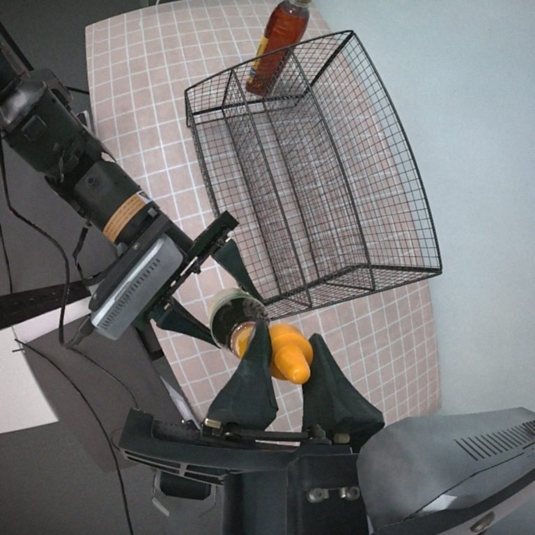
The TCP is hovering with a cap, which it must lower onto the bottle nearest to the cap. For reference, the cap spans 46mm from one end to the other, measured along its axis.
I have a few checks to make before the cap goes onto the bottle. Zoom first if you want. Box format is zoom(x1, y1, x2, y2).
zoom(200, 280, 350, 430)
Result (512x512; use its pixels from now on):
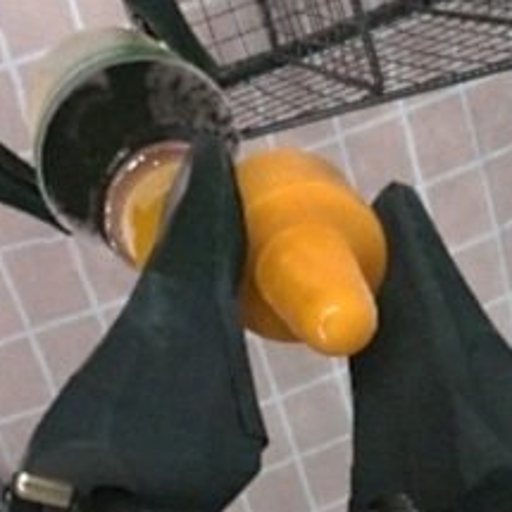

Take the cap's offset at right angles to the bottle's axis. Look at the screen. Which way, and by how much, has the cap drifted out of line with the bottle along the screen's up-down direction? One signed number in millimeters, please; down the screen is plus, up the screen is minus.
-6 mm

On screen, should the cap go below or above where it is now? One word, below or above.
below

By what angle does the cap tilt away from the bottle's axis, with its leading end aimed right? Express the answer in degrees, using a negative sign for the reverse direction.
6

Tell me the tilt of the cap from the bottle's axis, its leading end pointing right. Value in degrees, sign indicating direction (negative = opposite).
6

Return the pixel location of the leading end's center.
(280, 229)

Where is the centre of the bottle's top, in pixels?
(197, 242)

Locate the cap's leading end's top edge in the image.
(281, 148)

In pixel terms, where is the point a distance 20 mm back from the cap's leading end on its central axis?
(303, 268)

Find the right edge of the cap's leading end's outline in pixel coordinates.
(361, 224)

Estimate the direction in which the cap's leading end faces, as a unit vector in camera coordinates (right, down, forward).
[-0.14, -0.04, 0.99]

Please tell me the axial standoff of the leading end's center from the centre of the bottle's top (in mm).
12

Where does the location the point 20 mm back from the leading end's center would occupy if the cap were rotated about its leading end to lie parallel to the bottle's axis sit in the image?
(316, 265)

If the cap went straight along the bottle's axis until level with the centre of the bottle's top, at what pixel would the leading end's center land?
(261, 211)
